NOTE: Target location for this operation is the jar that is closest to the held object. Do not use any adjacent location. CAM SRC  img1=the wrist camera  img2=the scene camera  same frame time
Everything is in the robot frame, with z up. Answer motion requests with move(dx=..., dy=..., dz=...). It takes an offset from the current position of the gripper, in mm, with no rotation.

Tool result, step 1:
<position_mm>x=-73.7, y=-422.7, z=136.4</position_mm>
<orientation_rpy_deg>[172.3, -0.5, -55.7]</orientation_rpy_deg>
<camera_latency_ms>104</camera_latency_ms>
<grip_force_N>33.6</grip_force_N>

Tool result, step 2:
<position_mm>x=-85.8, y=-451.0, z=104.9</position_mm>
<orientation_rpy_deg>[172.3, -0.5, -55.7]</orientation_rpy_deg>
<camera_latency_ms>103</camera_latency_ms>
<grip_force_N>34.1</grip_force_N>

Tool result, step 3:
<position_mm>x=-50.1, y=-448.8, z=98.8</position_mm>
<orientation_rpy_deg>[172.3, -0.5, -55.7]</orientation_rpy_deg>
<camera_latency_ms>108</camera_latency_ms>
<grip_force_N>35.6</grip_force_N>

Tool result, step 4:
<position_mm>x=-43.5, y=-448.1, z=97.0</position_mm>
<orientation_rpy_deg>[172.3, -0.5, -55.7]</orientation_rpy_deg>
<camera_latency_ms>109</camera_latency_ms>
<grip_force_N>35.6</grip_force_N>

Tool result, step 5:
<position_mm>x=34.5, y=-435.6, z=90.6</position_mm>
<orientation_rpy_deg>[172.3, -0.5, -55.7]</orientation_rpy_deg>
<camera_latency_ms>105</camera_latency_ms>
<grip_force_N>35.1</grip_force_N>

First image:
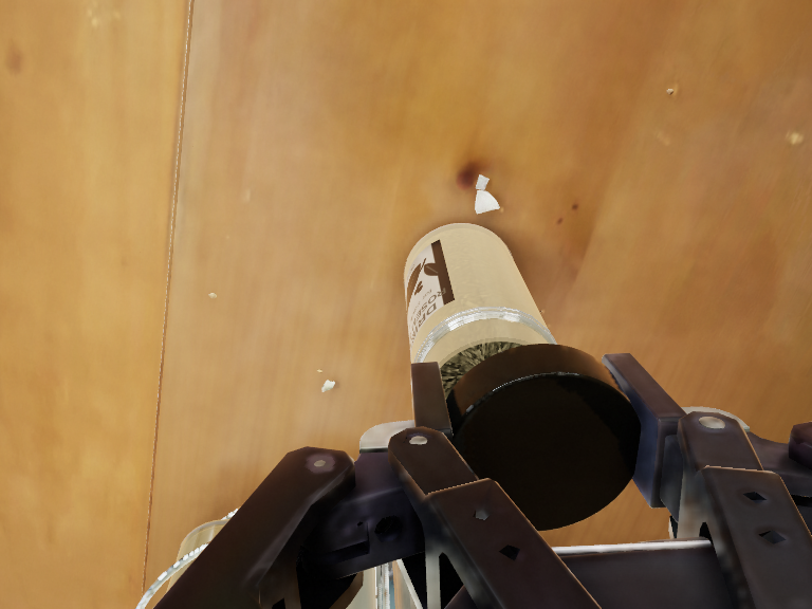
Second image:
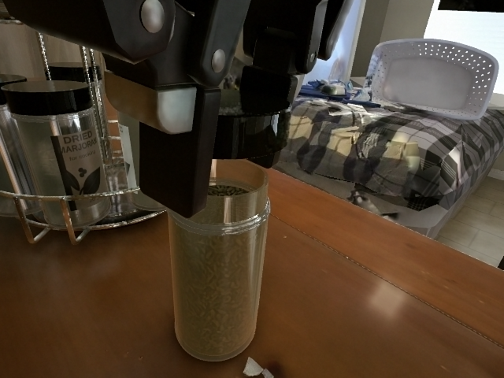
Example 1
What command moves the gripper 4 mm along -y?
move(dx=0.0, dy=-4.0, dz=0.0)

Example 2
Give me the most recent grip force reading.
35.1 N

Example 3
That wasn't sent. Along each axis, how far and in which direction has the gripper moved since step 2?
x=120.3, y=15.4, z=-14.3

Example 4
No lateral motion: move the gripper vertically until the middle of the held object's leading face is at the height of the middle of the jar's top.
move(dx=0.0, dy=0.0, dz=-18.2)
